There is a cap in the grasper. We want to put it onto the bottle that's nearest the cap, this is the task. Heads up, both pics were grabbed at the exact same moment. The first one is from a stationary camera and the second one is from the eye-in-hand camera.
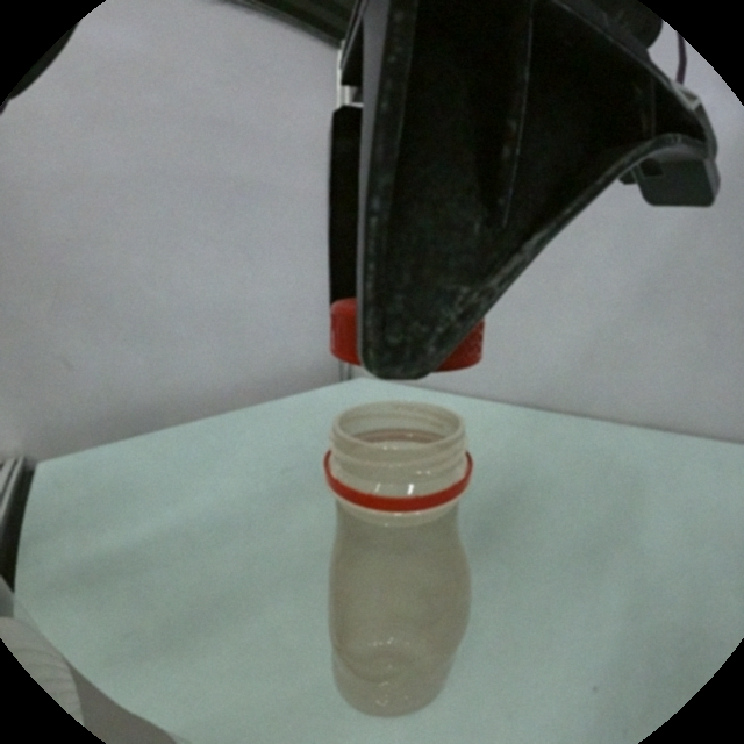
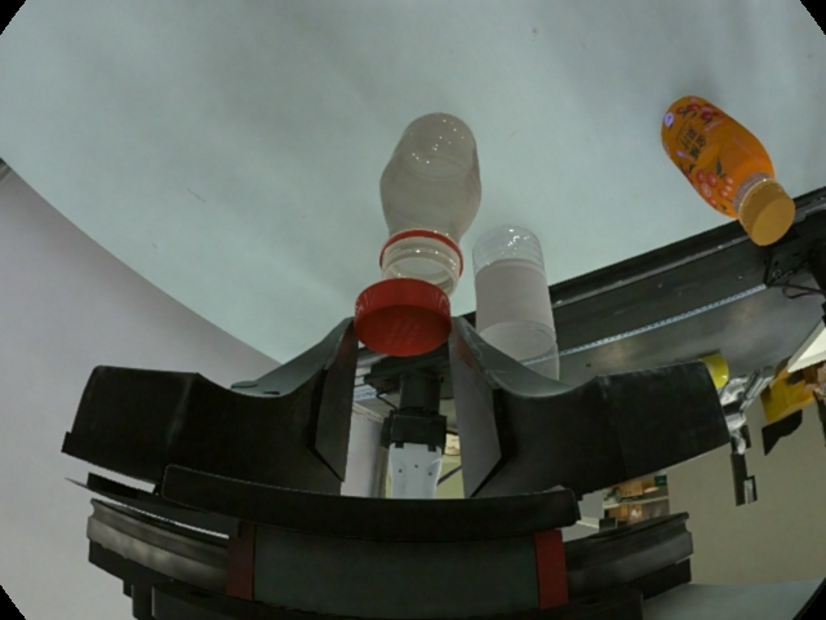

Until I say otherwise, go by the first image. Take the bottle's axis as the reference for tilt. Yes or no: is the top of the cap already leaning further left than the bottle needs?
no
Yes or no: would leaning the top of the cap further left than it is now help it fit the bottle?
yes
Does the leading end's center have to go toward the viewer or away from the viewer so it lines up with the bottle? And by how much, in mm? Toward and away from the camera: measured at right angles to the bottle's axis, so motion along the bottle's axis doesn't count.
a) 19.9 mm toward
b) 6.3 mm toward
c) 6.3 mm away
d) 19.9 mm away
b
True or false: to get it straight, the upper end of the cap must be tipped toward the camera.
False
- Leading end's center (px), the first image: (406, 348)
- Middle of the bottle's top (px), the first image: (399, 419)
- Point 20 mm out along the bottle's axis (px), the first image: (399, 341)
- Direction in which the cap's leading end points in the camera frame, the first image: [-0.02, 0.95, 0.32]
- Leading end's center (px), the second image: (402, 309)
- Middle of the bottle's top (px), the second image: (419, 284)
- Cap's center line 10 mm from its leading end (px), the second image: (402, 329)
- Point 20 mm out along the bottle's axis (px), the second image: (415, 320)
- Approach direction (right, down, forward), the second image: [0.10, -0.81, 0.58]
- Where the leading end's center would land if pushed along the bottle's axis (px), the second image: (407, 278)
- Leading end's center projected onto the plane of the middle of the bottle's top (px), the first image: (405, 411)
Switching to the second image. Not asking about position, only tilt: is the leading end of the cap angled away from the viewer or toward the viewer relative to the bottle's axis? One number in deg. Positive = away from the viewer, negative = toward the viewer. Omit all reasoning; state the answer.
1
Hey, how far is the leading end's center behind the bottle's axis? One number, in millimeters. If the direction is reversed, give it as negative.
-3.1
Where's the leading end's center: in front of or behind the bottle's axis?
In front
